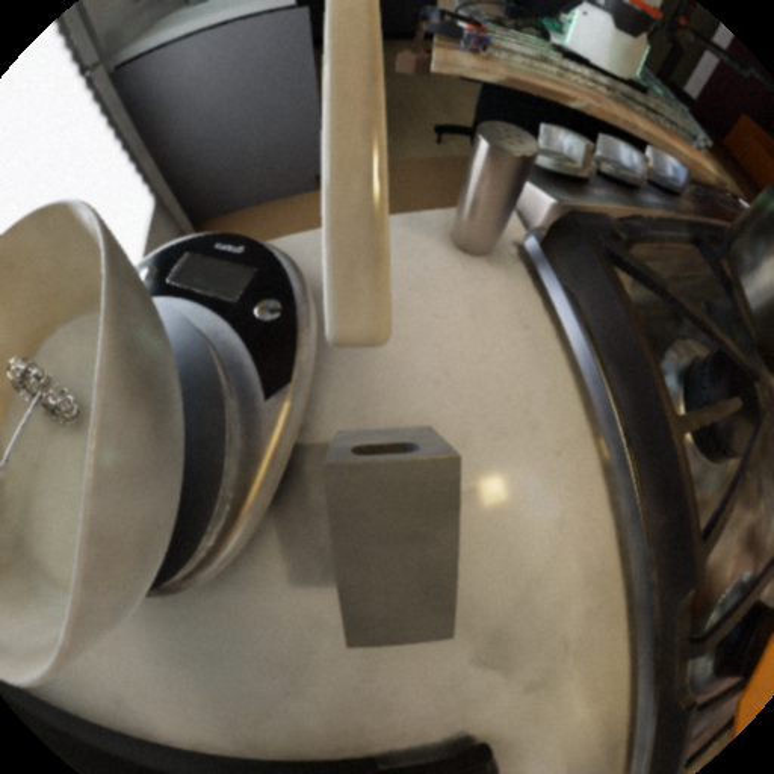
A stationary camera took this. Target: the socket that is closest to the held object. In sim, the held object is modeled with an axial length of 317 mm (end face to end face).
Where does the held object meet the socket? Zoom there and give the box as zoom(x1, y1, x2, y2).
zoom(90, 30, 530, 470)
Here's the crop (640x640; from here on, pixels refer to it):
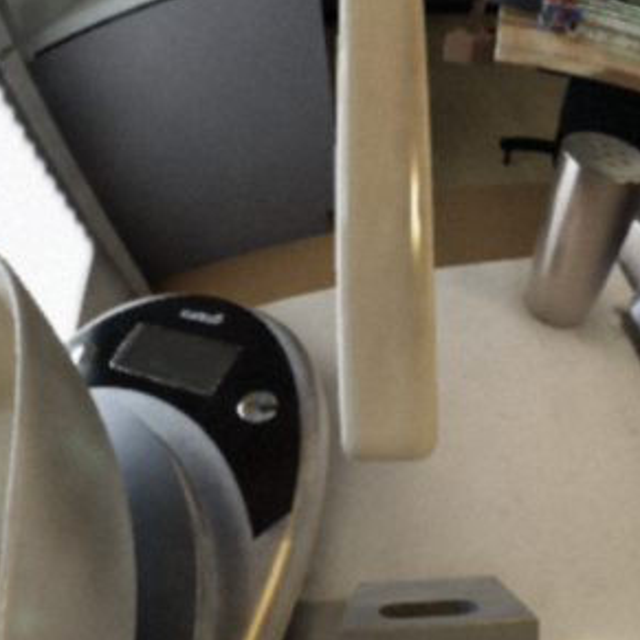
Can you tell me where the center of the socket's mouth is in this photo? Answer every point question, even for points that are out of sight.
(428, 608)
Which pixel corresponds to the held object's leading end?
(390, 462)
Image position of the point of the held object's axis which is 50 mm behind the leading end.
(381, 162)
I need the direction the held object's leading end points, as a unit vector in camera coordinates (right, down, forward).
[0.03, 0.97, 0.25]
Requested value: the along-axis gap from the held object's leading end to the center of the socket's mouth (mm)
23.9 mm
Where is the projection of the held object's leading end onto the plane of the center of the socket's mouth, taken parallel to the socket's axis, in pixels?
(398, 610)
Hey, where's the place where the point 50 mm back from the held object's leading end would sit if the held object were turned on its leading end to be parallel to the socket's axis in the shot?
(382, 187)
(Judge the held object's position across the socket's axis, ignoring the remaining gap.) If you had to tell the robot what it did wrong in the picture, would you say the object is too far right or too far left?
I'd say it's too far left.
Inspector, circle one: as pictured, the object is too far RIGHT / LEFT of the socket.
Left
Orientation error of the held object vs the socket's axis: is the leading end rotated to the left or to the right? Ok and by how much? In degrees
0°
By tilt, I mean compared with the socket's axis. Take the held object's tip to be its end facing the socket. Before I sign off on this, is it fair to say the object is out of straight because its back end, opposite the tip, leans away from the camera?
No
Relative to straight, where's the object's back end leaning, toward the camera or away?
It's leaning toward the camera.
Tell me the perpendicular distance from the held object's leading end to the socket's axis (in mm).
4.9 mm
